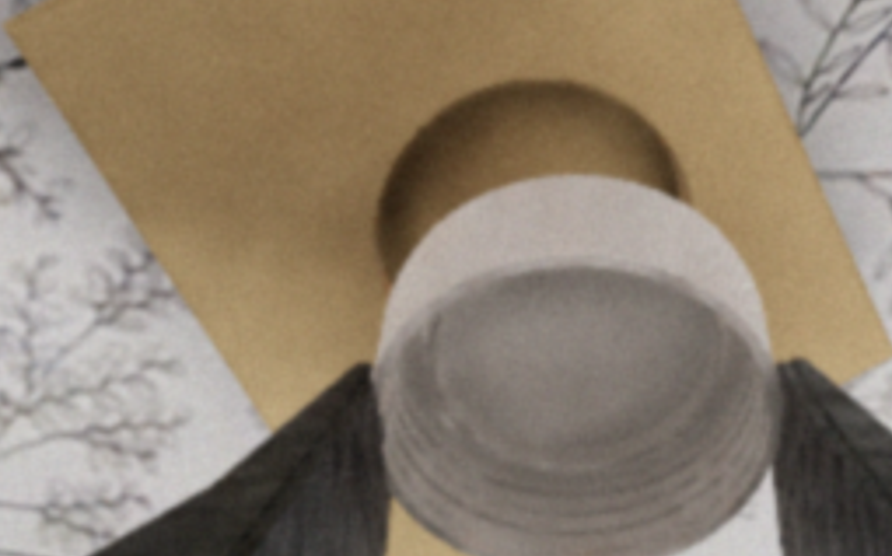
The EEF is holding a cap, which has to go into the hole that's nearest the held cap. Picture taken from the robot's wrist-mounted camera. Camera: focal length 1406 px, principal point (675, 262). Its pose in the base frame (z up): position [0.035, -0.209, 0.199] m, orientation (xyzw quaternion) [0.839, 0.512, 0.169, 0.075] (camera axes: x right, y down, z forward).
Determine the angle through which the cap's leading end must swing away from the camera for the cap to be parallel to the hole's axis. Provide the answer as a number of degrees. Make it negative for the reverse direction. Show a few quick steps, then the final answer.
Leading end at (575, 329)
10 mm back along its center line: (576, 387)
If it were straight, that would be at (589, 364)
The difference has a component of 18.7 px further from the camera
At about 9.11 px/mm, that's 18.7 / 9.11 = 2.1 mm
Its tail end leans asin(2.1 / 10) = 12° that way, so its leading end points nearer to the camera
Answer: +12
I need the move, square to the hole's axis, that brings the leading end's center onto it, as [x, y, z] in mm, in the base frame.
[-0.6, 0.1, 0.0]
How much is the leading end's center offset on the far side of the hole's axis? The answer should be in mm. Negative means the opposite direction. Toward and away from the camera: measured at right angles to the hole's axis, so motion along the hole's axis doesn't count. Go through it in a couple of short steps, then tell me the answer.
Leading end at (575, 329), hole at (538, 238)
Gap along the axis ≈ 32.7 mm
Pushed straight in, it lands at (539, 242)
Its miss has a component of 4.4 px further from the camera
Scale that way ≈ 7.41 px/mm
Offset = 4.4 / 7.41 = 0.6 mm
Answer: +0.6
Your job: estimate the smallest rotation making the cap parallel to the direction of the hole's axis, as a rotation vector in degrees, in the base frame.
[-14, -11, 0]
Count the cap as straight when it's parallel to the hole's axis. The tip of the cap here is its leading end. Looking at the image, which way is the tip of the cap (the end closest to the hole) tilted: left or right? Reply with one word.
right
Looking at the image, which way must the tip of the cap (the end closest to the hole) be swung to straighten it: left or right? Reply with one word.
left
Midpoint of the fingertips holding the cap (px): (576, 342)
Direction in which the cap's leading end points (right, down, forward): [-0.07, -0.55, 0.83]
